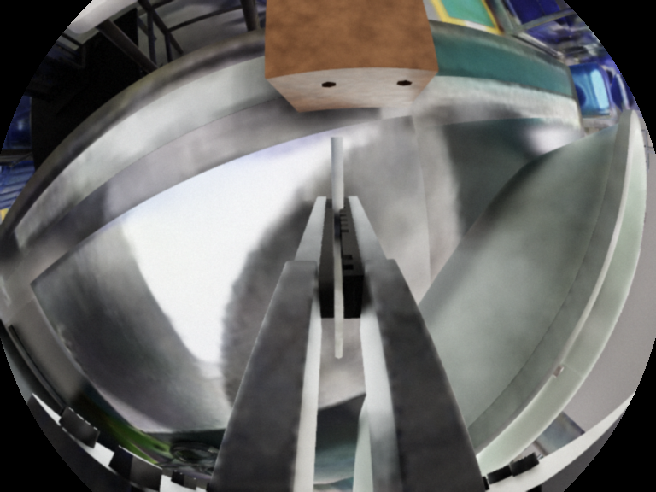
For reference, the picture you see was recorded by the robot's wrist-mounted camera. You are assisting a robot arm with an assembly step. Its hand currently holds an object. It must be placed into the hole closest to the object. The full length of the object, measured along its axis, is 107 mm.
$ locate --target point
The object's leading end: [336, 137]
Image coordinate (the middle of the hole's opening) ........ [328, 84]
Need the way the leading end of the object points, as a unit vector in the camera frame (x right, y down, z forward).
[-0.03, -0.89, -0.45]

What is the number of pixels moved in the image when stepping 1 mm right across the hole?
3.1

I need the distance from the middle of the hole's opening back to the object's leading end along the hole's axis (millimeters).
18.2 mm

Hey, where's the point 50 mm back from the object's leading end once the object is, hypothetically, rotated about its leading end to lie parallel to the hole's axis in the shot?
[343, 279]

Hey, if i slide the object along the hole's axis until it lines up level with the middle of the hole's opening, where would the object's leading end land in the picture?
[333, 86]

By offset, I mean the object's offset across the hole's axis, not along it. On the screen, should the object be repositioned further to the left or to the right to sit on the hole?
It should be repositioned further to the left.

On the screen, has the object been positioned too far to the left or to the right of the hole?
It has been positioned too far to the right.

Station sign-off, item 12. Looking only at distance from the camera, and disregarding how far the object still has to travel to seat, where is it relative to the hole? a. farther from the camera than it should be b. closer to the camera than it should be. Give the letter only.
a

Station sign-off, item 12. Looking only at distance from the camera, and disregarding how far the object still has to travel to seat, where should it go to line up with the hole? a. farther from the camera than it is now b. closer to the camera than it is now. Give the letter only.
b

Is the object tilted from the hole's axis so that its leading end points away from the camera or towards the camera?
Towards

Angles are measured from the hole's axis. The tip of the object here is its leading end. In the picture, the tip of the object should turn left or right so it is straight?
left

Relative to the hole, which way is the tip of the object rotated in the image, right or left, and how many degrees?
Right, 2 degrees
